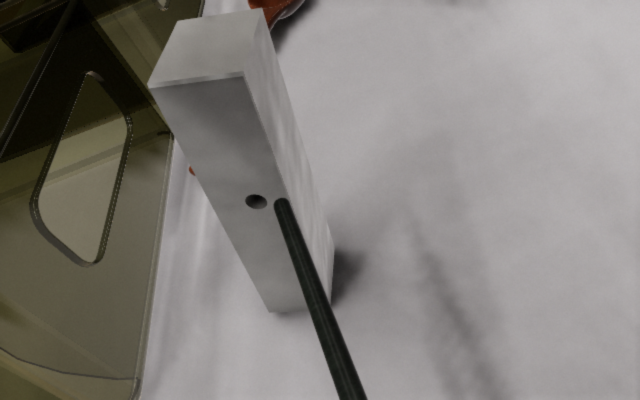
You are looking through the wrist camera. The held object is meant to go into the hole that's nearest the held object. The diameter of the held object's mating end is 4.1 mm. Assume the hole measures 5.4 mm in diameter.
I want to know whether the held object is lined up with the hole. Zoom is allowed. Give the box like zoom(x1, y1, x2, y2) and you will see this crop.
zoom(170, 130, 350, 310)
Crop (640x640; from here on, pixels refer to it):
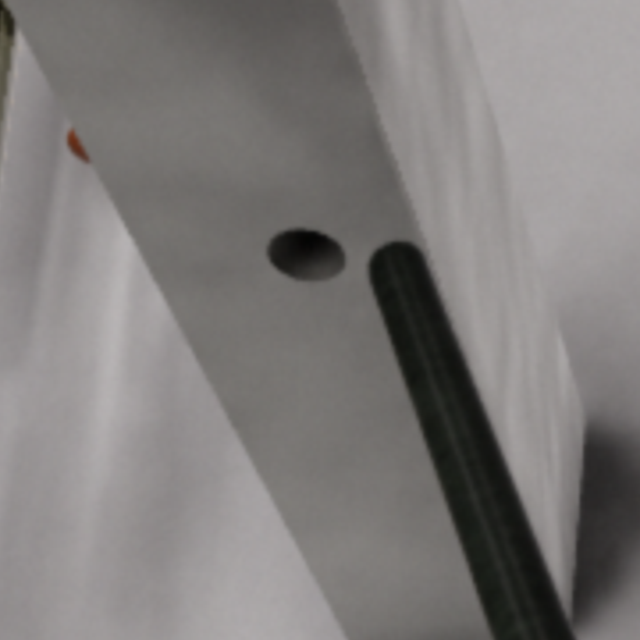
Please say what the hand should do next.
Swing the held object's back end 21 degrees left and 8 degrees away from the camera, pivoting on its leading end. Move the held object 6 mm left and 7 mm away from the camera. Then guide it straight in.
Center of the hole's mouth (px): [306, 255]
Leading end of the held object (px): [392, 255]
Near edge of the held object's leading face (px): [396, 232]
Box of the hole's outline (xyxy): [267, 229, 345, 281]
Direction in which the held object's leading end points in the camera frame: [-0.30, -0.67, 0.68]
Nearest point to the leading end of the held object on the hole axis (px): [296, 302]
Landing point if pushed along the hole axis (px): [400, 207]
